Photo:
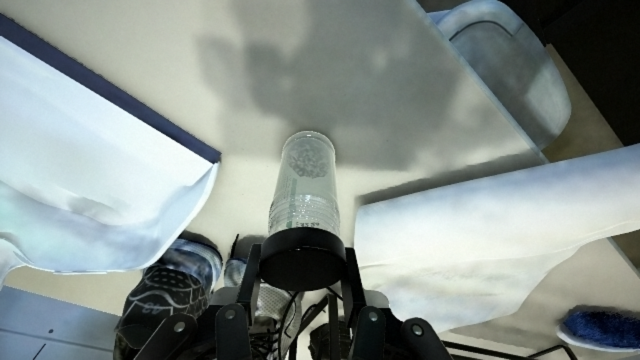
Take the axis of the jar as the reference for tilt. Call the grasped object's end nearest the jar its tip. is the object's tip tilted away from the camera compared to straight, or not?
no
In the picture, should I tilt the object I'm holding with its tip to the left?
No
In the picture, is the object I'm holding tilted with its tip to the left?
Yes
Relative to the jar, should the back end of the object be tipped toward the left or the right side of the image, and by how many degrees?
Toward the left side, 3.3 degrees
